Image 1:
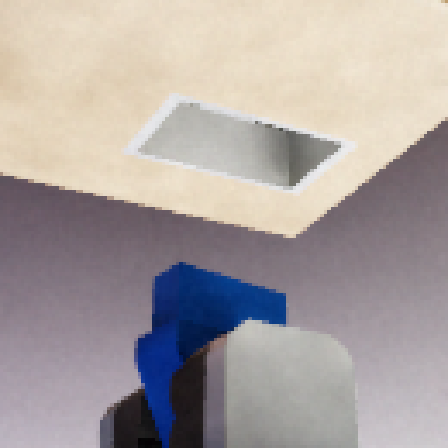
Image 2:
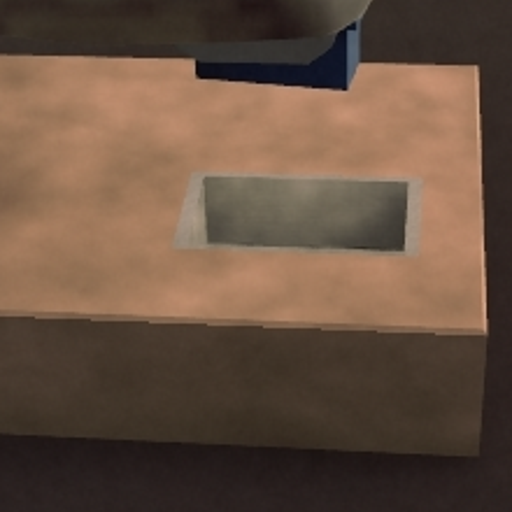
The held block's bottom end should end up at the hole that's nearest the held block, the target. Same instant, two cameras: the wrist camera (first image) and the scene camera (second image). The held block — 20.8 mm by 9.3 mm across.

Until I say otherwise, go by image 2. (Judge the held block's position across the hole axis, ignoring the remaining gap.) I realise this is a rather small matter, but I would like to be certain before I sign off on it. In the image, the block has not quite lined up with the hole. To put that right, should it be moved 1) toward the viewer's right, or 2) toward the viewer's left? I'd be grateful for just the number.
1

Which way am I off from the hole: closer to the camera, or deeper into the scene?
Closer to the camera.

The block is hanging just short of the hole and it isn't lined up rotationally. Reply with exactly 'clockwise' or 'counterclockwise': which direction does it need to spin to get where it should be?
counterclockwise
